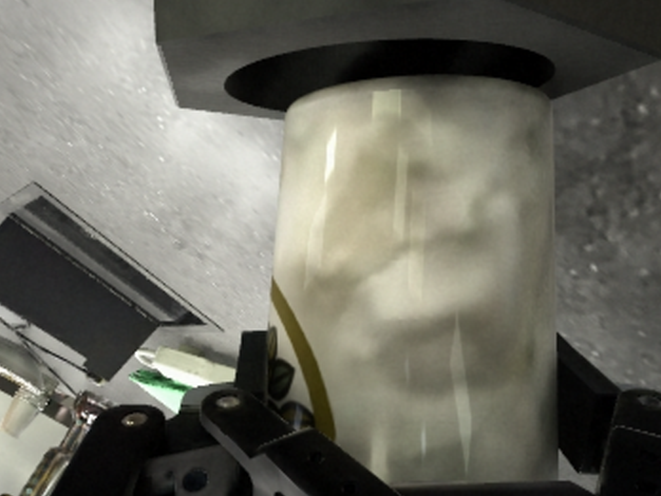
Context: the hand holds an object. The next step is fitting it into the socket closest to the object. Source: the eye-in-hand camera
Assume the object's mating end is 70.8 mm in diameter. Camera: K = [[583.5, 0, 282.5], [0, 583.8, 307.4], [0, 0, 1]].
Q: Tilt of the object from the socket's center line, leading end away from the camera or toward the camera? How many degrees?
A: away, 1°

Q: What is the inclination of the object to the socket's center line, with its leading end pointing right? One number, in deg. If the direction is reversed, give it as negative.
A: +1

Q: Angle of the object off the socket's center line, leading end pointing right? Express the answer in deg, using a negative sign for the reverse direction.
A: +1

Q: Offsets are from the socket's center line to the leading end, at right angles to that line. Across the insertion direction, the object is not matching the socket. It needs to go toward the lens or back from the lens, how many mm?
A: Toward the lens, 10 mm.

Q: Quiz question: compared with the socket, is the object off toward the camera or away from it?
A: Away from it
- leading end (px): (412, 105)
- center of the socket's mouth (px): (382, 87)
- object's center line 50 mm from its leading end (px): (406, 299)
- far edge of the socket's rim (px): (384, 115)
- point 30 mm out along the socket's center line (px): (380, 213)
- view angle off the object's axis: 78°
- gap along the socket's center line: 3 mm
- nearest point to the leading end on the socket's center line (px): (381, 99)
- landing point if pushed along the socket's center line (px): (412, 94)
